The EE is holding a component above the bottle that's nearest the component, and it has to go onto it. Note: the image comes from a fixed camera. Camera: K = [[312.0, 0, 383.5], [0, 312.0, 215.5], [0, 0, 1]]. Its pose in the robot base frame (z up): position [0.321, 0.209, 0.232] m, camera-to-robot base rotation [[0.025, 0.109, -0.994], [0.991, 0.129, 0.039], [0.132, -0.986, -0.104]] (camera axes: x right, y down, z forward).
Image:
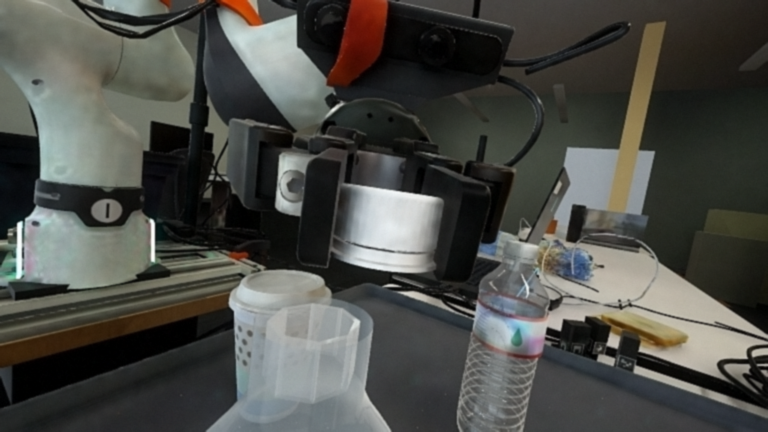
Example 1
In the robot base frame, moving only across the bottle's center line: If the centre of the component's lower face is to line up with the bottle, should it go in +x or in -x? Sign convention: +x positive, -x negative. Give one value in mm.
+3.6
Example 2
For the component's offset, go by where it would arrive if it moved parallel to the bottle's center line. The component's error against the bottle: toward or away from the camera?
Away
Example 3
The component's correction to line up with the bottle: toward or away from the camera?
Toward
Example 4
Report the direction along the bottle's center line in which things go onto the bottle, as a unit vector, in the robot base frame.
[0.00, 0.00, -1.00]
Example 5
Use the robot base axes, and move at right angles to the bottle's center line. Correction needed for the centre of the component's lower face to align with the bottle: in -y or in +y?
-y
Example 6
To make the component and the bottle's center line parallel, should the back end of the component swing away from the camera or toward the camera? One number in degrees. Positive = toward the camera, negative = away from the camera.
+1
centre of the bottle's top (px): (315, 321)
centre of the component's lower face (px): (381, 257)
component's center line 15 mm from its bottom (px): (390, 196)
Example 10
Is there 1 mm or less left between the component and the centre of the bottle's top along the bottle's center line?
no
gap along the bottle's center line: 16.4 mm
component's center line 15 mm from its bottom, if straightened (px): (389, 196)
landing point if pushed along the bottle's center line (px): (373, 321)
